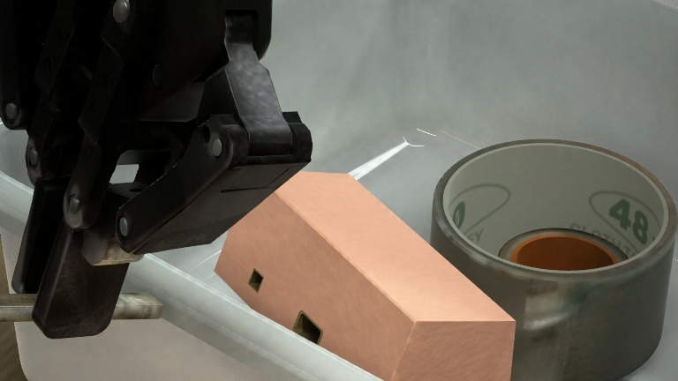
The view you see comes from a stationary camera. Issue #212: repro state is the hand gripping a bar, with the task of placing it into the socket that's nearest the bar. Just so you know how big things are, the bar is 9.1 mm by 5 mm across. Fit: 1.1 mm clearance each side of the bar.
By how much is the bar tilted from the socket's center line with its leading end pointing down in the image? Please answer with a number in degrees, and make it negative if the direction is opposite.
-1

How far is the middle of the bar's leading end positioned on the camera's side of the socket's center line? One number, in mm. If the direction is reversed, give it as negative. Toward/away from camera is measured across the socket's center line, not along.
+4

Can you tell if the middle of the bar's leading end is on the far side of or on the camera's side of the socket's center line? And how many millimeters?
Camera's side, 4 mm

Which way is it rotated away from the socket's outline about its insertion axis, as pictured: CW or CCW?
CCW

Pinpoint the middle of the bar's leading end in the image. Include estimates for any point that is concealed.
(154, 305)

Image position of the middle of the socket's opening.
(307, 331)

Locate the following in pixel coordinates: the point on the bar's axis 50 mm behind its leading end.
(6, 307)

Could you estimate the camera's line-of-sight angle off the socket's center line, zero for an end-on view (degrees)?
51°

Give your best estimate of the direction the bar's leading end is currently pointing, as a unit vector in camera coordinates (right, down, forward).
[0.77, 0.02, 0.64]

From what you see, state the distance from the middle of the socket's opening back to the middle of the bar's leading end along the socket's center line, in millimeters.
61 mm

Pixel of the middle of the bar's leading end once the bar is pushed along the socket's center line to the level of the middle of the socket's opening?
(316, 306)

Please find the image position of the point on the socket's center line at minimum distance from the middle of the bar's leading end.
(145, 332)
